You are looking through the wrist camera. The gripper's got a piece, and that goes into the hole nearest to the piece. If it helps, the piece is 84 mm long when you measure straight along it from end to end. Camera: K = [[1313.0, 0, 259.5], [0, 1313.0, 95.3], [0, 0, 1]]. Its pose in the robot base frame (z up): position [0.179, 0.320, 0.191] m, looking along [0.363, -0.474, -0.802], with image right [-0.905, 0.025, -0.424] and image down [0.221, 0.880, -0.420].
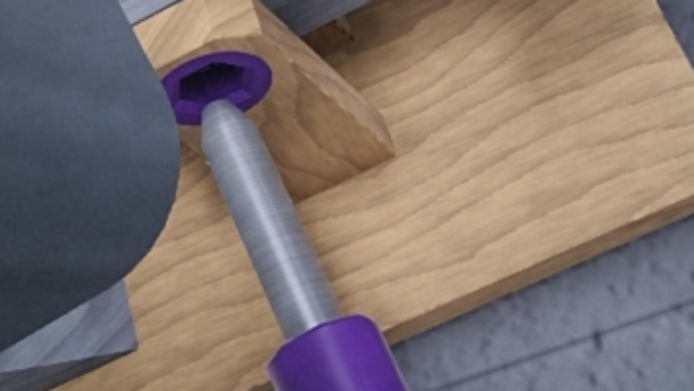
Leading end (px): (215, 106)
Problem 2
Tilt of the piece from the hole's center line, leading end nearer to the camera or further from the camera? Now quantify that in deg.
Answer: 5° nearer
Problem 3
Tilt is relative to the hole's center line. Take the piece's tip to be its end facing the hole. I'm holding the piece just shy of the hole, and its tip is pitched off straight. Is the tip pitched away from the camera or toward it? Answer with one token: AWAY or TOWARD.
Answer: TOWARD
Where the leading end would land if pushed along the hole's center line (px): (210, 89)
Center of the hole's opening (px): (213, 88)
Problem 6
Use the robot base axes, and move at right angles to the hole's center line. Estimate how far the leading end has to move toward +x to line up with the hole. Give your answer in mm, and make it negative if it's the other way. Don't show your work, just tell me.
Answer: 0
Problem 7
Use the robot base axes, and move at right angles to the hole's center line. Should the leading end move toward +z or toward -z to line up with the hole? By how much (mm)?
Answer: 0 mm
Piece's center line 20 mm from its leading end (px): (271, 231)
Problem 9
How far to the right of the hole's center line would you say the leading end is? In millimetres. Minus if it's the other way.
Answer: 0
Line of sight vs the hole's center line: 56°
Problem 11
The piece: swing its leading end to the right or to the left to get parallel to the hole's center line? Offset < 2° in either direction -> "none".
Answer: Right
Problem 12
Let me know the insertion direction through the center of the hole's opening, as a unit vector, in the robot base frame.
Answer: [0.25, -0.97, 0.00]
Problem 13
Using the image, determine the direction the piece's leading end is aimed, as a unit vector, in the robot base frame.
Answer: [0.33, -0.94, 0.13]
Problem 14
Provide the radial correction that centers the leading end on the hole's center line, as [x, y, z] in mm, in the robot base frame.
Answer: [-0.3, -0.1, 0.0]
